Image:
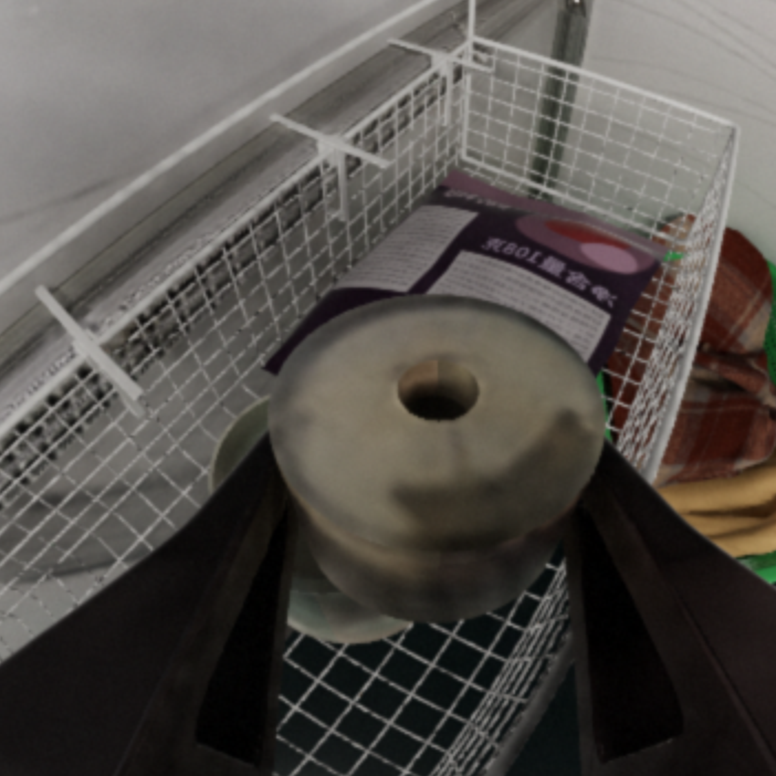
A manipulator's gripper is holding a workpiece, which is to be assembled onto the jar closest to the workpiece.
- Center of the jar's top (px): (312, 475)
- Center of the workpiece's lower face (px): (432, 505)
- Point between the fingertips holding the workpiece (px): (434, 449)
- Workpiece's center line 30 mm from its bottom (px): (436, 414)
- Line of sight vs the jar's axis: 22 degrees
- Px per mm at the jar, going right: 4.7
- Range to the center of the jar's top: 12.4 cm
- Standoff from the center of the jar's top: 6 mm
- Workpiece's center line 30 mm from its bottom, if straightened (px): (438, 448)
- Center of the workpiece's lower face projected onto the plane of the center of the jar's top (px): (431, 513)
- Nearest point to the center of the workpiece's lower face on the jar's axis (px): (308, 465)
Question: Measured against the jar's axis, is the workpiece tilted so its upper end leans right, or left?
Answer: Right
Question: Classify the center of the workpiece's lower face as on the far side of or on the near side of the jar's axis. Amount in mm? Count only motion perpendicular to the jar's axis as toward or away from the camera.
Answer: Near side, 13 mm
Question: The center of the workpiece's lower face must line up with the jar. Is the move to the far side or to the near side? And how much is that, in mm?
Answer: Far side, 13 mm
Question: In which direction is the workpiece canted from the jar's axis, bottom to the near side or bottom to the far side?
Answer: Near side
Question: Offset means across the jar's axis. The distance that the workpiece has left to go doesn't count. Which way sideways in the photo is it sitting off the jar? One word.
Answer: right
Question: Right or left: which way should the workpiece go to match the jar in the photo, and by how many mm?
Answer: Left, 22 mm
